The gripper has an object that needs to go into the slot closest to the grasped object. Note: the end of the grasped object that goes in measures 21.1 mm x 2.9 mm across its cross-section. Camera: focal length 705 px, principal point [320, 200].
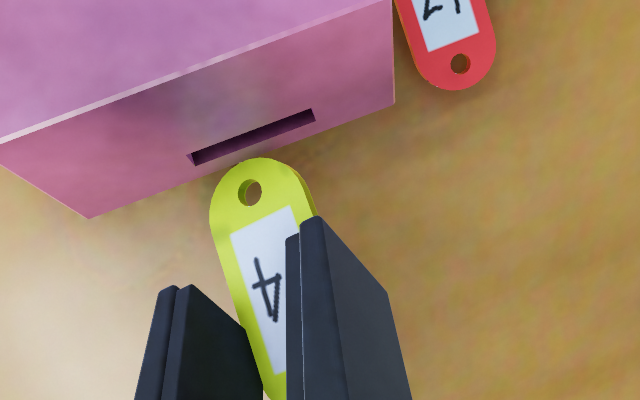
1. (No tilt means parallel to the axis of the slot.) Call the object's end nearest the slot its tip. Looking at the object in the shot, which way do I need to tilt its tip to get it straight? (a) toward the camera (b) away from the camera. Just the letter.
b
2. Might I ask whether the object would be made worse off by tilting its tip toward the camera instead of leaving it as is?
Yes
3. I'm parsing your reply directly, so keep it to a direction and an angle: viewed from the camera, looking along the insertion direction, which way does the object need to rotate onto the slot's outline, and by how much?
clockwise 19.2°
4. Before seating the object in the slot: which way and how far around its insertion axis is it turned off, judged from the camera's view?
counterclockwise 19.2°
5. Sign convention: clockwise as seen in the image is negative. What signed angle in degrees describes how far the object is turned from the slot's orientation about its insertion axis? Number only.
19.2
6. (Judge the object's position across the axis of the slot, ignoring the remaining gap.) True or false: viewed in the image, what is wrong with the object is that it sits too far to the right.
False
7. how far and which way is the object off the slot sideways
3.2 mm left
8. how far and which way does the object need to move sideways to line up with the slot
3.2 mm right
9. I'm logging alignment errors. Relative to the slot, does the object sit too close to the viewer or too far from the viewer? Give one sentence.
It sits too far from the viewer.
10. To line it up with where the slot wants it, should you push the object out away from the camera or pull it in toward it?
Pull in
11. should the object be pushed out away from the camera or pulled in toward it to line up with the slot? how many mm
pulled in toward the camera, 10.3 mm
